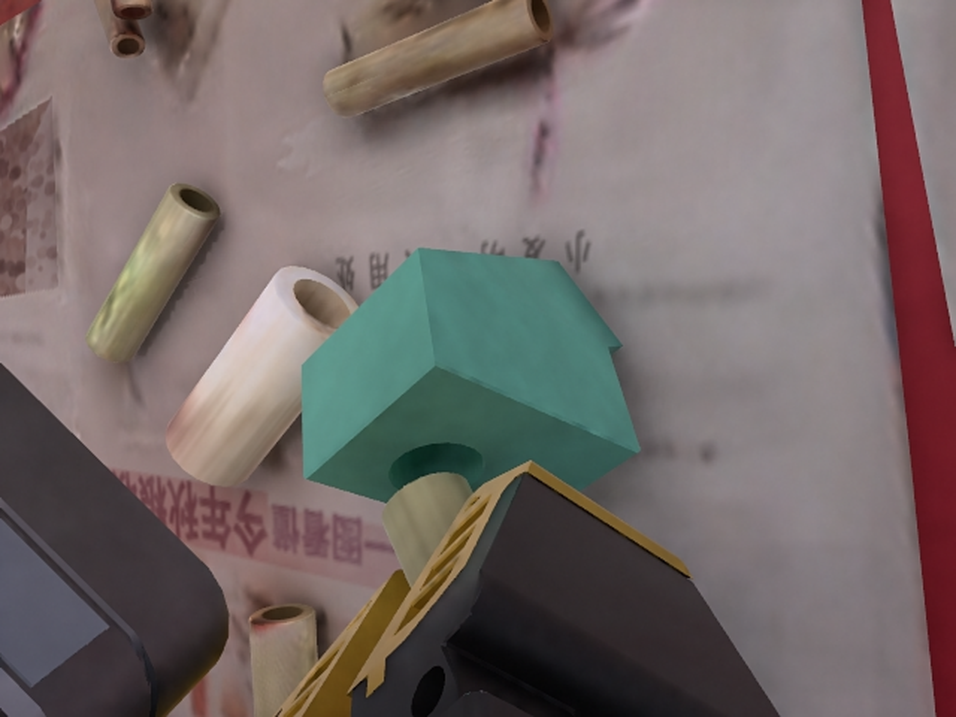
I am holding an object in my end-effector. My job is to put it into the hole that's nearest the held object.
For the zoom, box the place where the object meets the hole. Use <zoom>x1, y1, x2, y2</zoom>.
<zoom>300, 370, 540, 610</zoom>
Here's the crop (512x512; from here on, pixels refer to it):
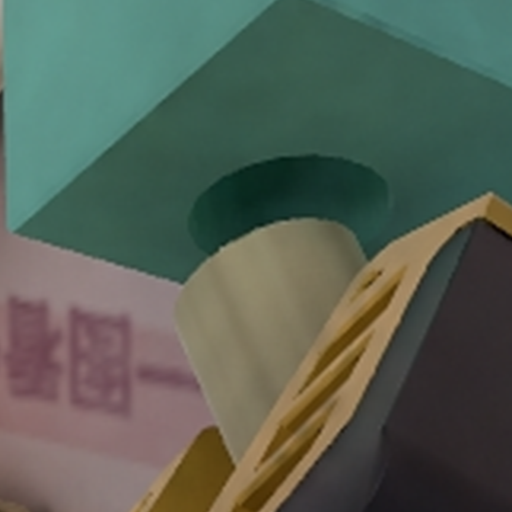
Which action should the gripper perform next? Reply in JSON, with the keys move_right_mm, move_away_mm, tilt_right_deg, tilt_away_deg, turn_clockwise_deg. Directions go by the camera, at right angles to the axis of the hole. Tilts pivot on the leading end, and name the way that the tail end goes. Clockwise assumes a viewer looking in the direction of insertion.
{"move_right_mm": 3.2, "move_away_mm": -0.6, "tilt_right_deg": -16, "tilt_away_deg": 1, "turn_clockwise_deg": 0}
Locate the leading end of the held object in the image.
[265, 280]
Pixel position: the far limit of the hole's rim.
[297, 269]
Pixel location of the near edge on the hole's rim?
[284, 156]
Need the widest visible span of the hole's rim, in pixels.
205 px
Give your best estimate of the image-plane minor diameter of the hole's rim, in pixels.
112 px
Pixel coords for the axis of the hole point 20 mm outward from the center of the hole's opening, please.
[317, 404]
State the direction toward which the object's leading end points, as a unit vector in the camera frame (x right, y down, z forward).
[-0.41, -0.68, 0.60]
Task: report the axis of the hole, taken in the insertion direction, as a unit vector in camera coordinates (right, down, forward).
[-0.14, -0.76, 0.63]
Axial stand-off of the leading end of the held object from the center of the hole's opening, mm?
6.4 mm
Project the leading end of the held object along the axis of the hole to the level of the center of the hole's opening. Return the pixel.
[258, 223]
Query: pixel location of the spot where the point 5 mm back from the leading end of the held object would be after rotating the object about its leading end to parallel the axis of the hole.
[271, 327]
